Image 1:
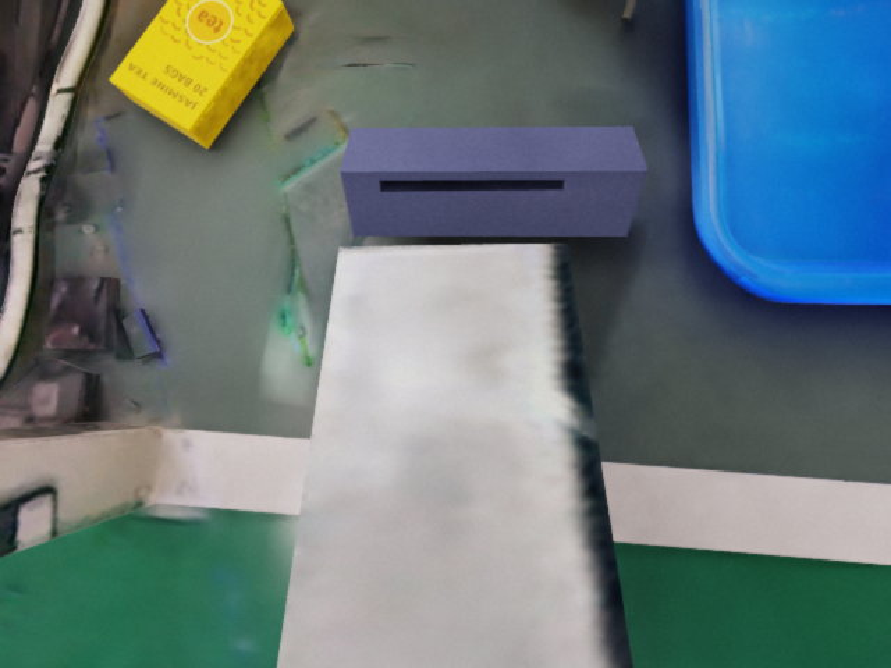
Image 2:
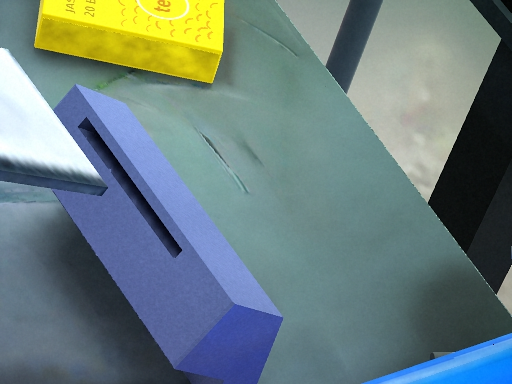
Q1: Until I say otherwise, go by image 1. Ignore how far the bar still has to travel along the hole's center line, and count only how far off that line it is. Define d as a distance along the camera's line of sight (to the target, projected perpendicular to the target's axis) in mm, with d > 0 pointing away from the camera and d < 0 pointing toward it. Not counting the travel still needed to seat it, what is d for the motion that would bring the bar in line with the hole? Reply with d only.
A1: 12.4
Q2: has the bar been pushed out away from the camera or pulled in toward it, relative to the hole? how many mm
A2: pulled in toward the camera, 12.4 mm
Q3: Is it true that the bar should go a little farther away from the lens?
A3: Yes
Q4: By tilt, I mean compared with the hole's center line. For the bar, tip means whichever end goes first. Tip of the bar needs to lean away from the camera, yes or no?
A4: Yes
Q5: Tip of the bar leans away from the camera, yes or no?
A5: No
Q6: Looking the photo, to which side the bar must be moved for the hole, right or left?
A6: Right
